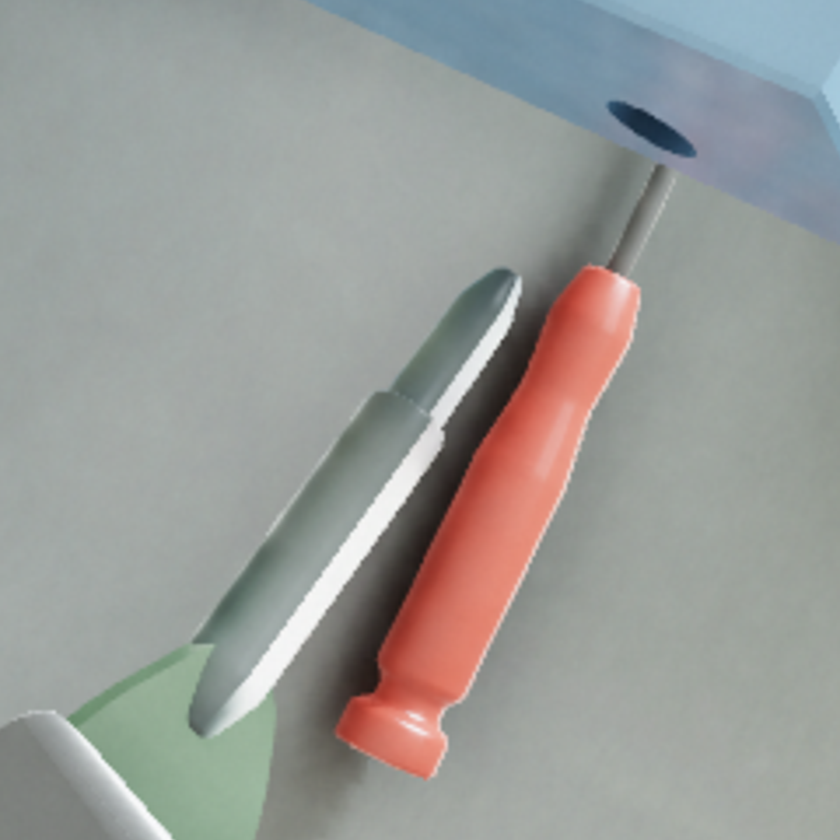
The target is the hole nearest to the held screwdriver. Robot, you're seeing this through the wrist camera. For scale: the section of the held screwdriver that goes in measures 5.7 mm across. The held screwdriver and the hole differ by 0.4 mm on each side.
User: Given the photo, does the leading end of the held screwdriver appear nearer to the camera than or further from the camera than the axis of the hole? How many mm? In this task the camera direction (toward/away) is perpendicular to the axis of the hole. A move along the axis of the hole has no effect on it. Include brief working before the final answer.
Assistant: Leading end at (510, 274), hole at (651, 129)
Gap along the axis ≈ 11.3 mm
Pushed straight in, it lands at (600, 126)
Its miss has a component of 23.8 px further from the camera
Scale that way ≈ 3.64 px/mm
Offset = 23.8 / 3.64 = 6.5 mm
Answer: Further, 6.5 mm
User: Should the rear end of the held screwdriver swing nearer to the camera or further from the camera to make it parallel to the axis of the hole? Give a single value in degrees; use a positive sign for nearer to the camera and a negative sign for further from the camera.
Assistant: -18
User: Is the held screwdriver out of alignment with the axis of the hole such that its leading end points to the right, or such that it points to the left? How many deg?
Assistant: Right, 4°
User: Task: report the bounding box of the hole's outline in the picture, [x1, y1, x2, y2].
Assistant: [606, 100, 696, 157]
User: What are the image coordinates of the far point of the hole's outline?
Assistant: (644, 139)
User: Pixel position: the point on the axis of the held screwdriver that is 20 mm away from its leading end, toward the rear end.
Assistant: (341, 506)
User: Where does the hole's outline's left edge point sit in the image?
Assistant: (606, 102)
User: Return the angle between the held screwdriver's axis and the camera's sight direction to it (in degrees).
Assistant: 63°
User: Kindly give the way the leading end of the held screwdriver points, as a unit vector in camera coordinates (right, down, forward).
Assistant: [0.56, -0.77, 0.31]
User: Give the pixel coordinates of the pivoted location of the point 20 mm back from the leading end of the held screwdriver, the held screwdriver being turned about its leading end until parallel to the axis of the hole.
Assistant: (350, 537)
